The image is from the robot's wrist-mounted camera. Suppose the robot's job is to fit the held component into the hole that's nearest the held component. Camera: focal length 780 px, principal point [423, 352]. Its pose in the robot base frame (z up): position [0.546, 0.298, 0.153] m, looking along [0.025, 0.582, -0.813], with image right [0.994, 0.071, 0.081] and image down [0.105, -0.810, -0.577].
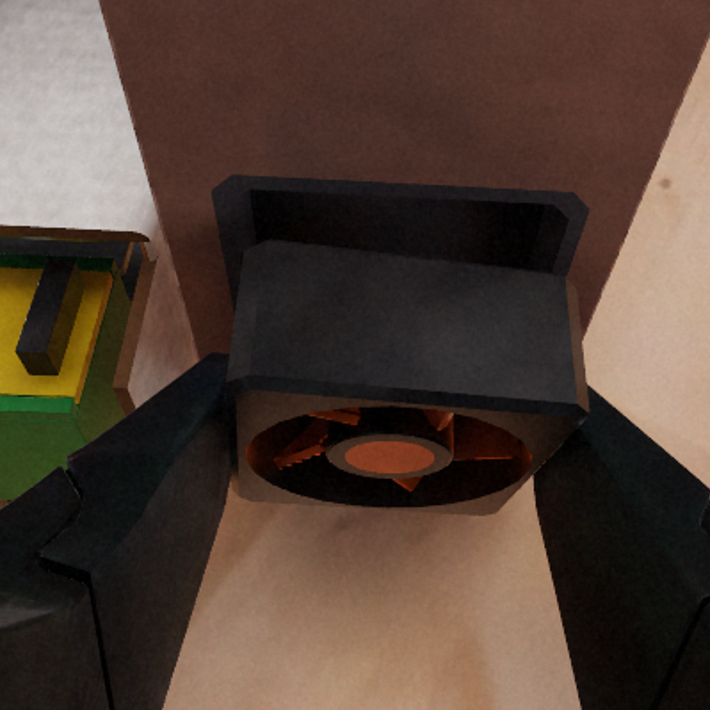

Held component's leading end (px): [392, 334]
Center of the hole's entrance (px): [395, 305]
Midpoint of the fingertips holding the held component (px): [387, 391]
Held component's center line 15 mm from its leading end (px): [390, 430]
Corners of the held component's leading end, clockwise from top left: [245, 230], [583, 270], [493, 406], [246, 384]
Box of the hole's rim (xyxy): [228, 188, 573, 388]
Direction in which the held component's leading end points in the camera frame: [0.00, -0.88, 0.48]
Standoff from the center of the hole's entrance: 5.1 mm
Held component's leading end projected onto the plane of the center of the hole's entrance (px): [393, 307]
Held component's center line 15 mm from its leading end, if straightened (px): [392, 424]
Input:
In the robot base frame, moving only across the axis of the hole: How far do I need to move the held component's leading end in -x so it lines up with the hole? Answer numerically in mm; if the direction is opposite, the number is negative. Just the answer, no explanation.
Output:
-0.3
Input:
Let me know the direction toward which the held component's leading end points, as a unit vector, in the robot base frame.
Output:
[-0.08, 0.99, 0.12]
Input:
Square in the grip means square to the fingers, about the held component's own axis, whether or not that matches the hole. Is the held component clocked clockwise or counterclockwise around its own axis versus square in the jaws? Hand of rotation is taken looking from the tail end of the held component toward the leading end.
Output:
Clockwise
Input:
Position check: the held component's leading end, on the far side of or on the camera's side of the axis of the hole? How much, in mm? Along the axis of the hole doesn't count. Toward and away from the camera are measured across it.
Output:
0.6 mm to the far side
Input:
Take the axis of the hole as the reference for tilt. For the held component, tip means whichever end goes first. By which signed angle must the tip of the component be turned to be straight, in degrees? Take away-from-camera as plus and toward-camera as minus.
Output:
+7°
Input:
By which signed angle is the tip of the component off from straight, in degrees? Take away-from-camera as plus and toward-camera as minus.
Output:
-7°
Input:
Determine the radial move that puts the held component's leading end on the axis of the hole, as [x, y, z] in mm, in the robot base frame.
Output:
[0.3, 0.0, 0.6]
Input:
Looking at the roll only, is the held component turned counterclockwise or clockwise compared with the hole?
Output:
Clockwise
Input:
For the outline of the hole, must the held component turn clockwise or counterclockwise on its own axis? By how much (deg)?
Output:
6 degrees counterclockwise
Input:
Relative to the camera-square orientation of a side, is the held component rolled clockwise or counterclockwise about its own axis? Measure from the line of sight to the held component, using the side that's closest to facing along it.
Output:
Clockwise
